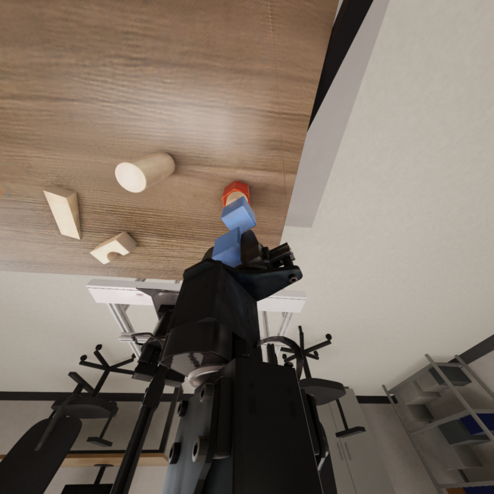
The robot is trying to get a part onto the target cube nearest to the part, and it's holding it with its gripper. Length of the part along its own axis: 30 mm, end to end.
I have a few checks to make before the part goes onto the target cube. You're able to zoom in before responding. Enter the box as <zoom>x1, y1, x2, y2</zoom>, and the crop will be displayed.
<zoom>190, 190, 290, 290</zoom>
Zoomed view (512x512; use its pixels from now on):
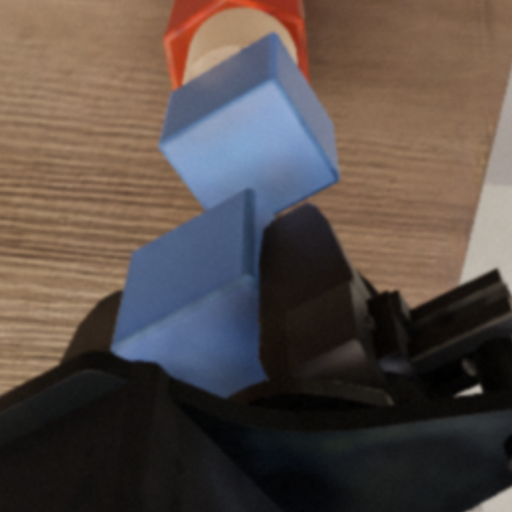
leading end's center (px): [230, 270]
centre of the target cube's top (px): [250, 164]
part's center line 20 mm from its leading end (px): [227, 333]
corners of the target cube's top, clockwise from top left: [154, 145], [275, 75], [343, 181], [227, 242]
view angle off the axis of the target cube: 27°
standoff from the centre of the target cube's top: 22.8 mm
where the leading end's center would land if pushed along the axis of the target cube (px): [234, 213]
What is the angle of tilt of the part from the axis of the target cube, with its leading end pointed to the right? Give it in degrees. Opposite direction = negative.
0
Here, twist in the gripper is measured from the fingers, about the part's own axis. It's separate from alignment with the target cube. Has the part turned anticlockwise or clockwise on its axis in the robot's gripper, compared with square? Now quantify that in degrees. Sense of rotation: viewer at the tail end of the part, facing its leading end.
0°
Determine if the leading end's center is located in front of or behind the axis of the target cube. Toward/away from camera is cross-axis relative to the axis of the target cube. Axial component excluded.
behind
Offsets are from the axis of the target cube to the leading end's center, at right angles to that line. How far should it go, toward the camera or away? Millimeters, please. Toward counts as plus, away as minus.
+12.4 mm
